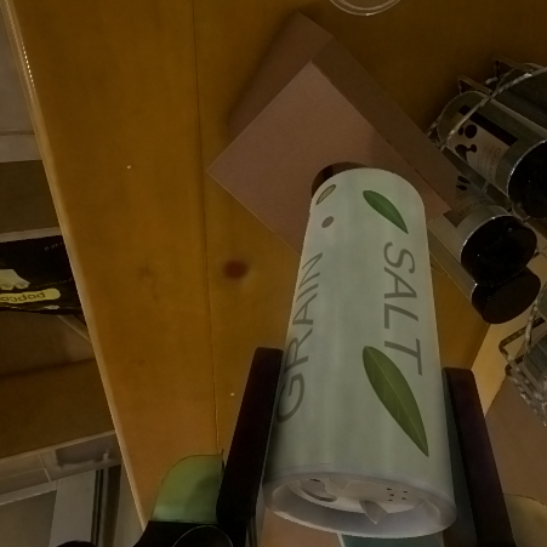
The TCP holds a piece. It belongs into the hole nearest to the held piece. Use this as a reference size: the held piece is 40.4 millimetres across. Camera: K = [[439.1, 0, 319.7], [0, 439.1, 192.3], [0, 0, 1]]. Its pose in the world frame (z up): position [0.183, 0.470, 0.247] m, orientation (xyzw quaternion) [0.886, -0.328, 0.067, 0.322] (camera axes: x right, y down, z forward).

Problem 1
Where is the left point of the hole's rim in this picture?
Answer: (312, 183)
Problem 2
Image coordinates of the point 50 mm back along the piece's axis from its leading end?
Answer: (361, 331)
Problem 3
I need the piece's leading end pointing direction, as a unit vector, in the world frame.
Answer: [0.41, -0.16, -0.90]
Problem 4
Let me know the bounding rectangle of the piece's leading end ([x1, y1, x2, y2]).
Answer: [312, 165, 423, 247]
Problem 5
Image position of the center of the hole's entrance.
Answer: (353, 200)
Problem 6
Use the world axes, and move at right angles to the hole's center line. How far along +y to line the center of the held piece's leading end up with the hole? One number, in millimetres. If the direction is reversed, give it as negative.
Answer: -14.4
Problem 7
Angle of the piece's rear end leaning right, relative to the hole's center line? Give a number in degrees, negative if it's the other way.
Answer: 12
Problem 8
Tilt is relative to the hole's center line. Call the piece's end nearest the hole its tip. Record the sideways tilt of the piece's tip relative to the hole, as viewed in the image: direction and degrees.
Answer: Left, 12°
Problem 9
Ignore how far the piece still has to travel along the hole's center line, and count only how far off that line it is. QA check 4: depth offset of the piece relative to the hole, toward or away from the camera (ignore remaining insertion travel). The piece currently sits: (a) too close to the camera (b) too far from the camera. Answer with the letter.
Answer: a
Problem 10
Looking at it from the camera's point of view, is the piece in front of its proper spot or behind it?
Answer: front
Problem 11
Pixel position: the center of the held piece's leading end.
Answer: (366, 210)
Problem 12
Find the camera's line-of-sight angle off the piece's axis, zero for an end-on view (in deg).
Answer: 42 degrees
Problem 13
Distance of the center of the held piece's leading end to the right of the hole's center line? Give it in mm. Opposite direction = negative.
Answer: 6.5
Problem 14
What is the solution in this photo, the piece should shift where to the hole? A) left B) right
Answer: A
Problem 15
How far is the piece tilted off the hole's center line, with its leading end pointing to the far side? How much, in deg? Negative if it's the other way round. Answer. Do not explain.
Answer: -1
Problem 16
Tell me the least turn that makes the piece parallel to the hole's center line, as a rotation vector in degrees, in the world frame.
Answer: [-9, -8, -3]
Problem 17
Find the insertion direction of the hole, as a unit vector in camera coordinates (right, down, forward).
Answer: [0.31, -0.57, 0.77]
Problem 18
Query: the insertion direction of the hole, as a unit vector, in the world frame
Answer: [0.52, -0.31, -0.80]
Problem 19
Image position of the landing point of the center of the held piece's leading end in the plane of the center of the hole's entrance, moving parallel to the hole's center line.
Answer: (385, 159)
